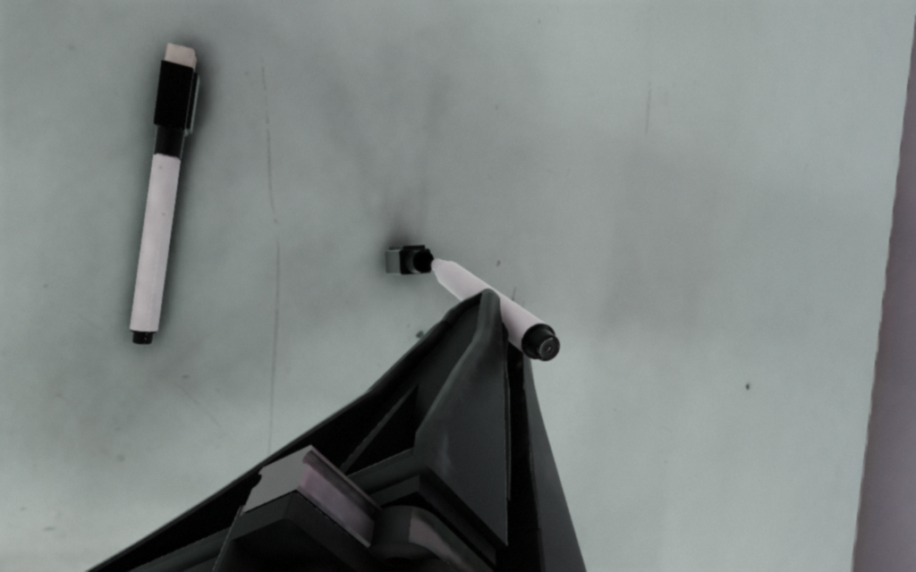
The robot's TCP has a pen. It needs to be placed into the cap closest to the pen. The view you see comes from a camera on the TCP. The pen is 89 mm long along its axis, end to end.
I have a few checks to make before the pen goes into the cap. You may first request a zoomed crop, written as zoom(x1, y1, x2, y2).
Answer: zoom(390, 230, 490, 330)
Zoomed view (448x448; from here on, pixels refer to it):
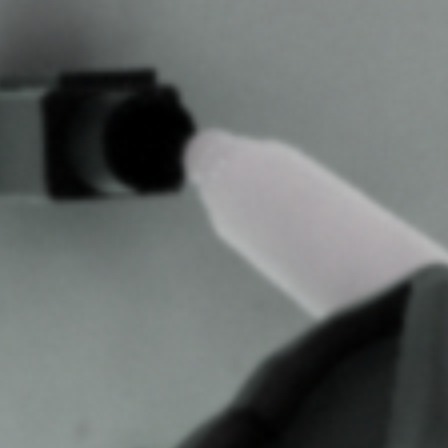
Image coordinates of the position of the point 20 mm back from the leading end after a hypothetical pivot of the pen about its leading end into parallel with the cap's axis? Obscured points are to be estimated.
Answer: [280, 142]
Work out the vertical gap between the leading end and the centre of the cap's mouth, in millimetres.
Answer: 9.9
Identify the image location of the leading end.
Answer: [191, 143]
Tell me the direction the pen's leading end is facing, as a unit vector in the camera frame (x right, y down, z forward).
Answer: [-0.35, -0.27, 0.90]
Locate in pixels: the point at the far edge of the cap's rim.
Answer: [189, 142]
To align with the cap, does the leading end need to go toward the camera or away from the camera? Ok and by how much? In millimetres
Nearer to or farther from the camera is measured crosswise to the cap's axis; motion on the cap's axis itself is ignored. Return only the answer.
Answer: 0.2 mm toward
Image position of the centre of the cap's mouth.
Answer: [150, 142]
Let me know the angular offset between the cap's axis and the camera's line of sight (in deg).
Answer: 20
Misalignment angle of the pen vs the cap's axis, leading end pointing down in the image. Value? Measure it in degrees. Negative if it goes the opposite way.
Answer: -13
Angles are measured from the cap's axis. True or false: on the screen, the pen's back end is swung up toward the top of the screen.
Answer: False
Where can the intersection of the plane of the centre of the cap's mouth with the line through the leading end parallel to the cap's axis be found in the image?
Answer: [152, 143]
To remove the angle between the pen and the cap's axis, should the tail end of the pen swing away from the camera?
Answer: yes
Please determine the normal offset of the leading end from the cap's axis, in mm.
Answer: 0.2
